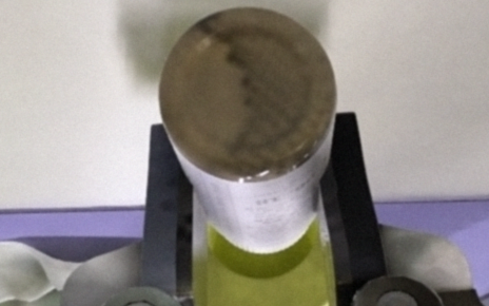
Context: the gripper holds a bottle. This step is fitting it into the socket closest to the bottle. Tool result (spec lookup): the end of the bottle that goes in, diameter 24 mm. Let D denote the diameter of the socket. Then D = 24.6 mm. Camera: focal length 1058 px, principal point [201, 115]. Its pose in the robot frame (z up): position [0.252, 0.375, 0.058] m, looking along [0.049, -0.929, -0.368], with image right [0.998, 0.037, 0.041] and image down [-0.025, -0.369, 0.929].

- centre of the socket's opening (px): [260, 221]
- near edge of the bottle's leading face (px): [265, 254]
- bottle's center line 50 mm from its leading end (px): [254, 136]
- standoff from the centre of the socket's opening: 0.0152 m
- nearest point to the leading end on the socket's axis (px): [259, 200]
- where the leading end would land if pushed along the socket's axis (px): [263, 222]
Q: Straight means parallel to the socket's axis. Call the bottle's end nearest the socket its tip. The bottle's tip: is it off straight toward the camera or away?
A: Away, by 5.0°.
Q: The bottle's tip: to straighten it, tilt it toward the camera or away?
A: Toward, by 5.0°.
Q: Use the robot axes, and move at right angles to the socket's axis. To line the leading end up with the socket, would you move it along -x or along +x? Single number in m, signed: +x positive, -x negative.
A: -0.0007
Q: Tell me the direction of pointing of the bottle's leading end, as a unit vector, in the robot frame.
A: [0.12, -0.99, -0.09]
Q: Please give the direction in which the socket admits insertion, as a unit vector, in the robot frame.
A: [0.11, -0.99, 0.00]
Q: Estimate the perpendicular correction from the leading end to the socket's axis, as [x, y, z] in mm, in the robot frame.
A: [-0.7, -0.1, -0.3]
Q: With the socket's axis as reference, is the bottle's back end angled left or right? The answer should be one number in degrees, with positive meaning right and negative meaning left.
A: -0.8
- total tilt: 5.1 degrees
